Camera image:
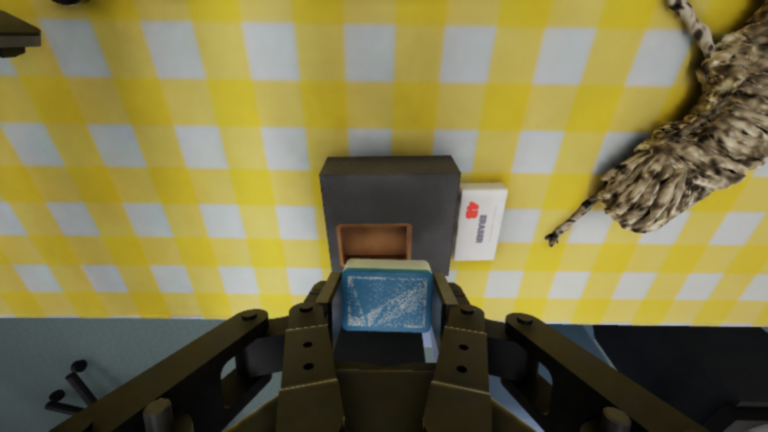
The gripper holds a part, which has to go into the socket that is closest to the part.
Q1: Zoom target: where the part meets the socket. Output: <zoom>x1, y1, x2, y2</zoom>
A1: <zoom>260, 180, 460, 380</zoom>
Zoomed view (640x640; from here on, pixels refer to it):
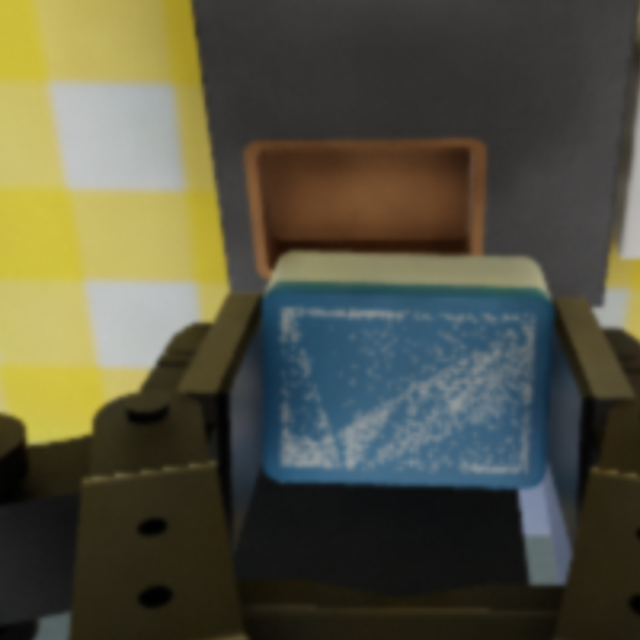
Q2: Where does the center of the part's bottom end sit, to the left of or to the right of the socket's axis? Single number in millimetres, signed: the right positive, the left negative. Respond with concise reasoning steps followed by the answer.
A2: Leading end at (406, 337), socket at (367, 212)
Gap along the axis ≈ 40.9 mm
Pushed straight in, it lands at (405, 195)
Its miss has a component of 37.9 px to the right
Scale that way ≈ 4.9 px/mm
Offset = 37.9 / 4.9 = 7.7 mm
Answer: 7.7
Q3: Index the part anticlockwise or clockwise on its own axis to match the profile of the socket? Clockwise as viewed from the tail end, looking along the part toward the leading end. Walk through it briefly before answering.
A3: Across its leading end, its midline runs from (280, 334) to (532, 341)
Matched to the socket, that would run from (280, 337) to (532, 337)
So it's rolled about 2° clockwise
Answer: Anticlockwise
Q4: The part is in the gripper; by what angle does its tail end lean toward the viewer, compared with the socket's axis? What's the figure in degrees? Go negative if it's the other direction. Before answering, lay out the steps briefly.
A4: If it were straight, the part would be seen about 43° from end-on
It's seen about 25° from end-on
Its tail end leans 43 - 25 = 18° toward the viewer, so its leading end points away from the viewer
Answer: 18
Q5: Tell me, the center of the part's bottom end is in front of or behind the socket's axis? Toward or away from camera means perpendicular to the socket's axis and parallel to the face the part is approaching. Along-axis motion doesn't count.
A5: In front
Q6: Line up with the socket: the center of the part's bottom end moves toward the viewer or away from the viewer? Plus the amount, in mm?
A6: Away, 4.5 mm
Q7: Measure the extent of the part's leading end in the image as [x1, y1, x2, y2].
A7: [280, 247, 537, 424]
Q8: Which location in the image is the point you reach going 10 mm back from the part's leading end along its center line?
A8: (406, 364)
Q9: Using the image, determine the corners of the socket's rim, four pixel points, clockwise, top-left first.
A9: (255, 148), (474, 146), (471, 272), (268, 273)
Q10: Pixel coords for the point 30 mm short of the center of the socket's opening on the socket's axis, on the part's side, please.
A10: (362, 312)
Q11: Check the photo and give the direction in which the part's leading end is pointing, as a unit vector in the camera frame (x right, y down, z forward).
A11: [0.02, -0.20, 0.98]
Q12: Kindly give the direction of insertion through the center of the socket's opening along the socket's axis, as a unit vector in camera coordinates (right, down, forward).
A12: [0.00, -0.50, 0.86]
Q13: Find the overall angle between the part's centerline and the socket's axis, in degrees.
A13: 19 degrees
